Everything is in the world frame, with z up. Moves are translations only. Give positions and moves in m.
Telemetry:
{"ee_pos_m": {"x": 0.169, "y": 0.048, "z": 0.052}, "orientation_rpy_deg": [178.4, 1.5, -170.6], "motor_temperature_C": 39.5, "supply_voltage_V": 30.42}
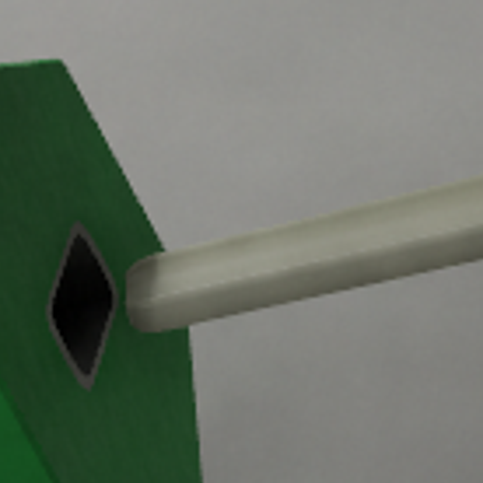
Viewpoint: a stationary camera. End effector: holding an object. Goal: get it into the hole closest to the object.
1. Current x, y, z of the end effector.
{"x": 0.169, "y": 0.048, "z": 0.052}
